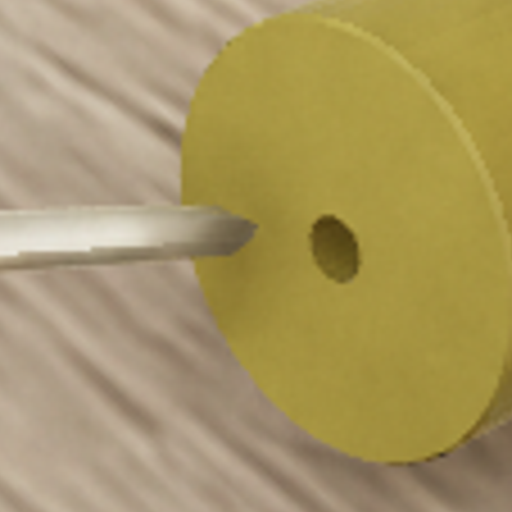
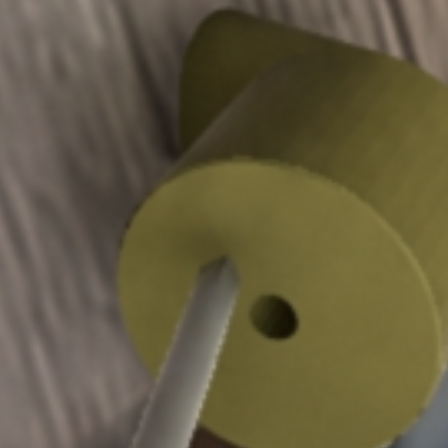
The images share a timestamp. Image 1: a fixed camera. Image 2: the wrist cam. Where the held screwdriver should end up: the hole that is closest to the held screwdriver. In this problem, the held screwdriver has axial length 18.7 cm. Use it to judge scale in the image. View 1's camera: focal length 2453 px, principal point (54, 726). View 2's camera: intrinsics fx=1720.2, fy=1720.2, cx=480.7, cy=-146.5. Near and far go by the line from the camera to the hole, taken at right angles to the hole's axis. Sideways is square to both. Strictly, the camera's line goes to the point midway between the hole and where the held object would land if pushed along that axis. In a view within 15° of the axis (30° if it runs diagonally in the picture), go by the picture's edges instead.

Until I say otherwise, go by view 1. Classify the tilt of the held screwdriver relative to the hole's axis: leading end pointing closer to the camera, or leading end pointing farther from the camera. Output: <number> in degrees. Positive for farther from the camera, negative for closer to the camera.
11
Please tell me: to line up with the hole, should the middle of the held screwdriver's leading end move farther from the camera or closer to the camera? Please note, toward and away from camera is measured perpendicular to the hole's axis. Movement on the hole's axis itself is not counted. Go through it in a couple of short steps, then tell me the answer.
View 1: leading end at (252, 228), hole at (334, 249)
View 2: leading end at (226, 259), hole at (273, 317)
Let g be the gap along the axis, d the offset away from view 1's camera, and s the offset downward in view 1
s ≈ -4.8 mm
In view 1 it looks 5.9 mm out along the axis: 0.76 g + 0.65 d + 0.01 s = 5.9
In view 2 it looks -8.3 mm across the axis (right is positive): -0.99 d + 0.11 s = -8.3
Solving: g = 1.1 mm, d = 7.9 mm
So: closer
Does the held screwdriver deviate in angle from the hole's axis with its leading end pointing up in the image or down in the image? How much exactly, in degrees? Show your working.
Leading end at (252, 228)
20 mm back along its center line: (96, 236)
If it were straight, that would be at (88, 304)
The difference has a component of 57.0 px up in the image
At about 11.79 px/mm, that's 57.0 / 11.79 = 4.8 mm
Its rear end leans asin(4.8 / 20) = 14° that way, so its leading end points down in the image
So: 14° down
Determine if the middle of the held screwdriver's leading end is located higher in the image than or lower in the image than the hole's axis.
higher
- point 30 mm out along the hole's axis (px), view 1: (81, 371)
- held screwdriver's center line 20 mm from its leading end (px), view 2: (197, 342)
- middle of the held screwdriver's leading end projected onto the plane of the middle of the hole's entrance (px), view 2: (230, 253)
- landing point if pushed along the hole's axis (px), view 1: (262, 223)
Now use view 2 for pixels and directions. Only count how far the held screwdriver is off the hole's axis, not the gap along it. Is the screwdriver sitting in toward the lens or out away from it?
in
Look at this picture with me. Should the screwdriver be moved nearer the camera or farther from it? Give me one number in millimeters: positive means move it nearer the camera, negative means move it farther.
-3.7 mm
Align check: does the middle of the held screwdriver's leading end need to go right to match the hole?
yes
